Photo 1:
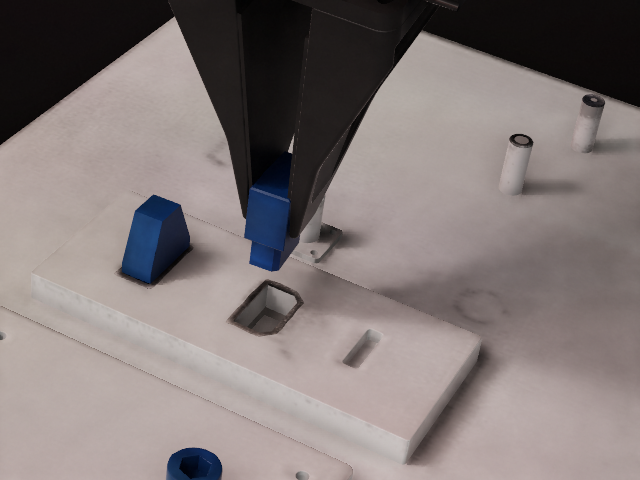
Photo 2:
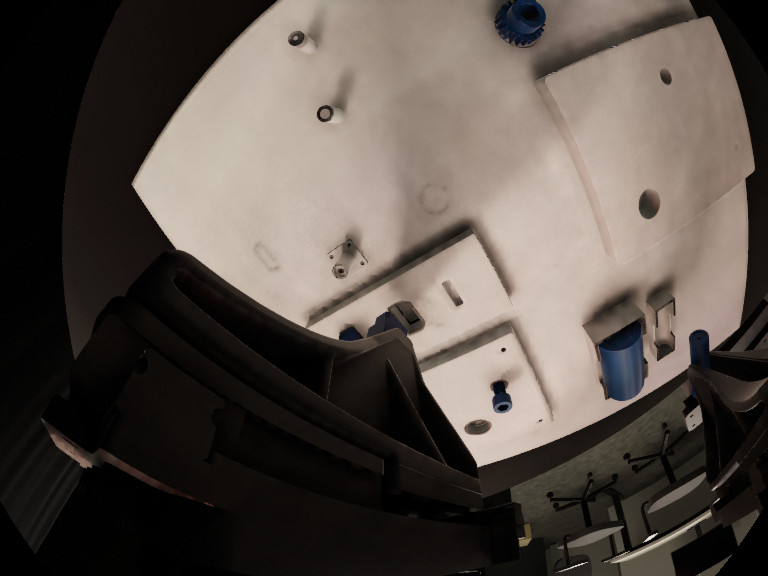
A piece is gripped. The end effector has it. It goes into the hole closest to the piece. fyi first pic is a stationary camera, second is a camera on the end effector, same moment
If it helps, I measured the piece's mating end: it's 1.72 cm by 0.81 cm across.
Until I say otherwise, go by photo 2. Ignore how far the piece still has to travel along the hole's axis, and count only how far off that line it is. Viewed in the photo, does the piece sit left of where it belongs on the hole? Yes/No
Yes

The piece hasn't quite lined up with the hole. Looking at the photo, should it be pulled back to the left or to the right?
It should be pulled back to the right.

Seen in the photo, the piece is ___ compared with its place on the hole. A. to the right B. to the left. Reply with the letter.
B

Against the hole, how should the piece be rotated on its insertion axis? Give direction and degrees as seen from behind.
Clockwise 5°

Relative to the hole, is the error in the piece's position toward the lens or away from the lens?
Toward the lens
